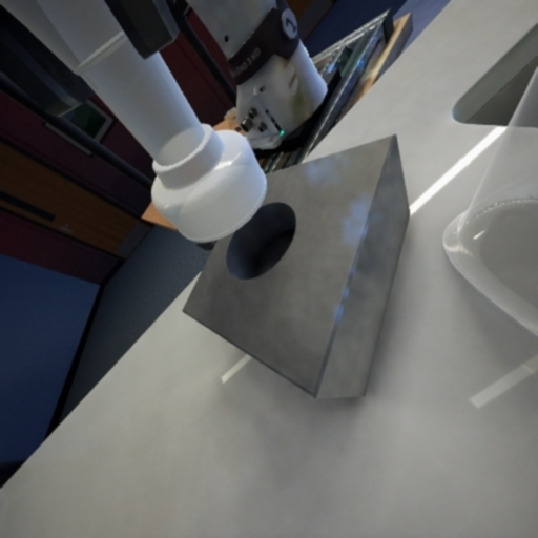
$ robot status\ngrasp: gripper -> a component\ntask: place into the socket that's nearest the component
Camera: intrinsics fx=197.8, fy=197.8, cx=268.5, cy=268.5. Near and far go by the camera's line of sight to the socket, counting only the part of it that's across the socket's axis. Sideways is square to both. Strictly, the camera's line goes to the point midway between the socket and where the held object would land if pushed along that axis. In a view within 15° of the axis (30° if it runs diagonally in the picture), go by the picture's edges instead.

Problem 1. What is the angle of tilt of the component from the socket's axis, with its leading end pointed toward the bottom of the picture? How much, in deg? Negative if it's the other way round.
11

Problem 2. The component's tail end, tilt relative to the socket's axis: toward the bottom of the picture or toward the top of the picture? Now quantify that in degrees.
11° up

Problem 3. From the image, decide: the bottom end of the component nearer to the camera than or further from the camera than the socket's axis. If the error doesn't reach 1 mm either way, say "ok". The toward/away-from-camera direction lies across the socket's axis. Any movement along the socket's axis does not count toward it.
Further

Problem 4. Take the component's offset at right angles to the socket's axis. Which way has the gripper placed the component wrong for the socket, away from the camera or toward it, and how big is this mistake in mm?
Away from the camera, 5 mm.

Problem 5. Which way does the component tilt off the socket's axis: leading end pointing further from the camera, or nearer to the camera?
Further

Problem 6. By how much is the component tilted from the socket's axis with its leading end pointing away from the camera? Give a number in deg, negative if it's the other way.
13
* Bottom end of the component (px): (220, 200)
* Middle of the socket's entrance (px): (257, 238)
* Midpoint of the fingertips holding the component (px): (121, 74)
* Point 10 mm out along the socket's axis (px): (243, 226)
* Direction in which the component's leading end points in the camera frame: [0.34, 0.45, 0.83]
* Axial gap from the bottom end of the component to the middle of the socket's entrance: 23 mm
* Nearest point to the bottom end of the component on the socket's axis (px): (220, 208)
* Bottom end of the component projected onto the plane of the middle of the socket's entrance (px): (255, 231)
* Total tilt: 17°
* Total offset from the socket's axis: 6 mm
